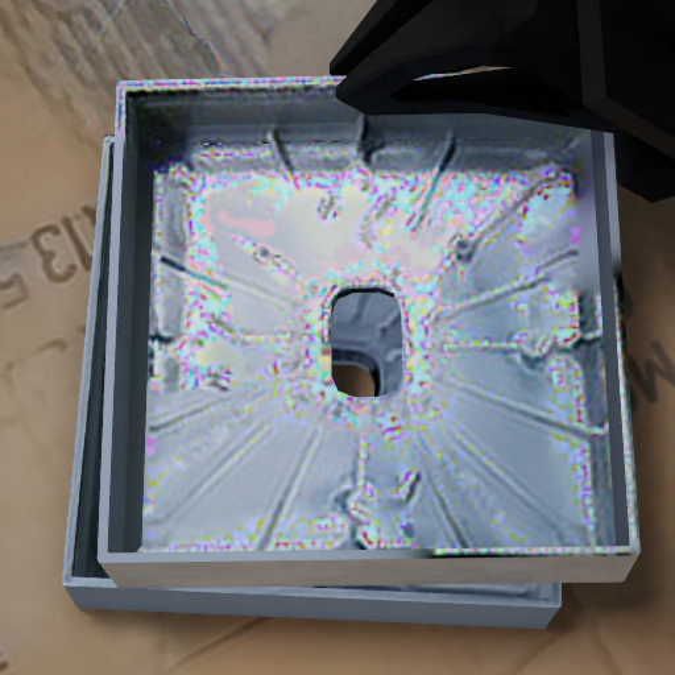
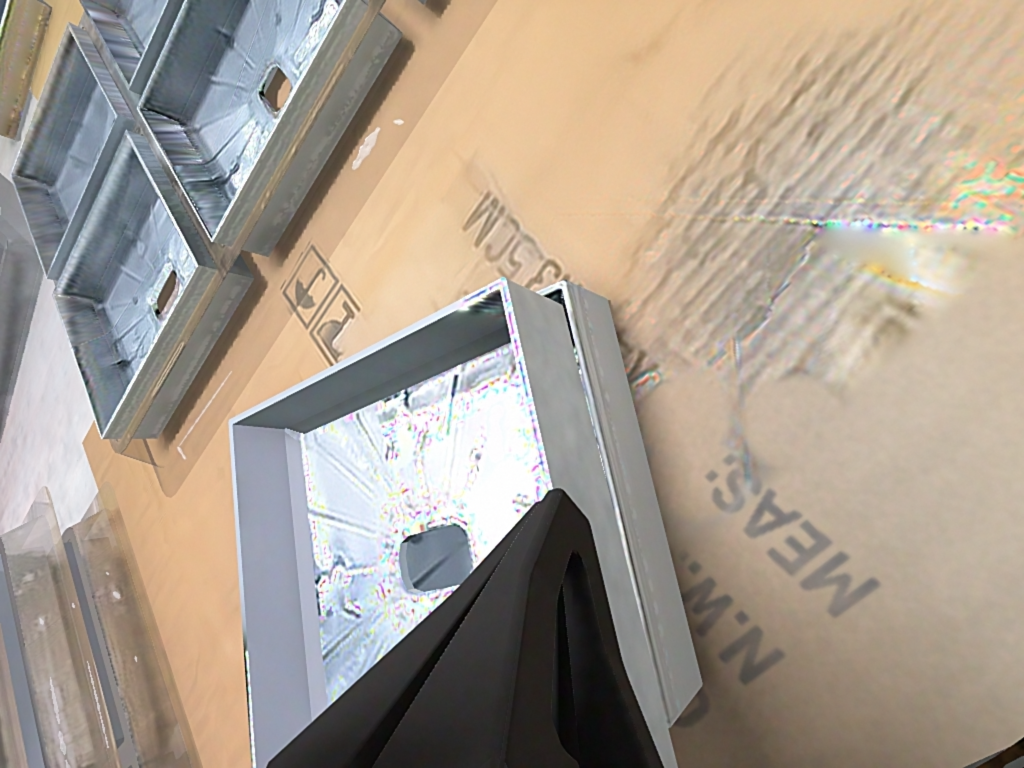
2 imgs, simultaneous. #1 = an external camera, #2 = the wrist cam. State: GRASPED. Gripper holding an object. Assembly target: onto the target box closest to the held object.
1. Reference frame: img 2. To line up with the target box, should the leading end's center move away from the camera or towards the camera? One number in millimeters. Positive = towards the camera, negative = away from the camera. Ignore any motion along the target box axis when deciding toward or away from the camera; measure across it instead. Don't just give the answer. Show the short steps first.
Img 2: leading end at (440, 558), target box at (446, 520)
Img 1: leading end at (366, 346), target box at (322, 360)
Let g be the gap along the axis, d the offset away from img 2's camera, and s the offset downward in img 2
s ≈ 11.8 mm
In img 2 it looks 3.8 mm out along the axis: 0.65 g + 0.76 d - 0.03 s = 3.8
In img 1 it looks 4.4 mm out along the axis: 0.33 g - 0.94 d + 0.04 s = 4.4
Solving: g = 8.0 mm, d = -1.4 mm
Final answer: -1.4

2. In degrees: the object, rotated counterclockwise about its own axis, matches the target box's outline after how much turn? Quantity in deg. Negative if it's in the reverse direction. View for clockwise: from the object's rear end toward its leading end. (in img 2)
-3

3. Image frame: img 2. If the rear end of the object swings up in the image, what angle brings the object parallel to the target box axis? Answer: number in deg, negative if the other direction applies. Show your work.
Leading end at (440, 558)
30 mm back along its center line: (371, 570)
If it were straight, that would be at (372, 577)
The difference has a component of 7.2 px up in the image
At about 3.58 px/mm, that's 7.2 / 3.58 = 2.0 mm
Its rear end leans asin(2.0 / 30) = 4° that way, so its leading end points down in the image
Final answer: -4

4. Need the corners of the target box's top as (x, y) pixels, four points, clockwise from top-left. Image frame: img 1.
(103, 132), (561, 154), (563, 609), (59, 586)

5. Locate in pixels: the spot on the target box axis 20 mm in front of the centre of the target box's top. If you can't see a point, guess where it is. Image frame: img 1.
(323, 335)

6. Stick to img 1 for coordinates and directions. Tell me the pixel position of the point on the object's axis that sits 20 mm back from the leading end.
(364, 320)

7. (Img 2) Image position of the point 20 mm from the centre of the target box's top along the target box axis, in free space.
(405, 528)

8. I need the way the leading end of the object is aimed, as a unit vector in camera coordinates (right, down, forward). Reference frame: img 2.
[0.56, 0.13, 0.82]

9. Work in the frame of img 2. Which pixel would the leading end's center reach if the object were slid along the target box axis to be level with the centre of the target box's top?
(455, 554)

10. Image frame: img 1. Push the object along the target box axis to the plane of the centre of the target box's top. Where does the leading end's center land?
(365, 356)

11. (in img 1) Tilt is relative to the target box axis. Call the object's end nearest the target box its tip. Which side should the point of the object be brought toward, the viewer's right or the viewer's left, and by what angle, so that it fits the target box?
The viewer's left, 4°

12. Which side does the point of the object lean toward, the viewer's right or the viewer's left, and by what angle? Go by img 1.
The viewer's right, 4°
